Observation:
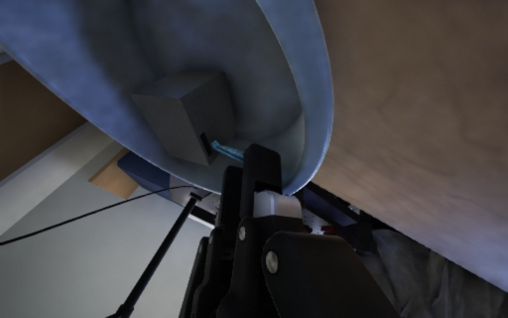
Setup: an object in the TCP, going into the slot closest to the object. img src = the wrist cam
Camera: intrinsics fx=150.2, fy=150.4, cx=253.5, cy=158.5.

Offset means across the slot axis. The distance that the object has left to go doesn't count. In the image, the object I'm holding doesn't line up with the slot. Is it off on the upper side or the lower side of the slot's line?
upper
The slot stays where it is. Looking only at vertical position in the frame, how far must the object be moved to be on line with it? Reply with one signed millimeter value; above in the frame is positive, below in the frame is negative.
-1.7 mm
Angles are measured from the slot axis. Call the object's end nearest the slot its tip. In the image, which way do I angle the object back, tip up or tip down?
Tip down
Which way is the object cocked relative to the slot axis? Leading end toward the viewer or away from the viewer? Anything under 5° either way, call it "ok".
ok
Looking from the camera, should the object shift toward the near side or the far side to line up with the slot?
Near side
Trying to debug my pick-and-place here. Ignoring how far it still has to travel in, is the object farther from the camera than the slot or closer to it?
Farther
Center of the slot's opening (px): (206, 145)
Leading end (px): (211, 144)
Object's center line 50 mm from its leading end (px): (273, 170)
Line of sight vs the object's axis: 56°
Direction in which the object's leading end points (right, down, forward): [-0.88, -0.37, 0.30]
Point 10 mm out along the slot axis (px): (218, 147)
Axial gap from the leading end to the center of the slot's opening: 2.8 mm
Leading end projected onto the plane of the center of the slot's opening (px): (208, 143)
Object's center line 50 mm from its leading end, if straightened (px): (277, 158)
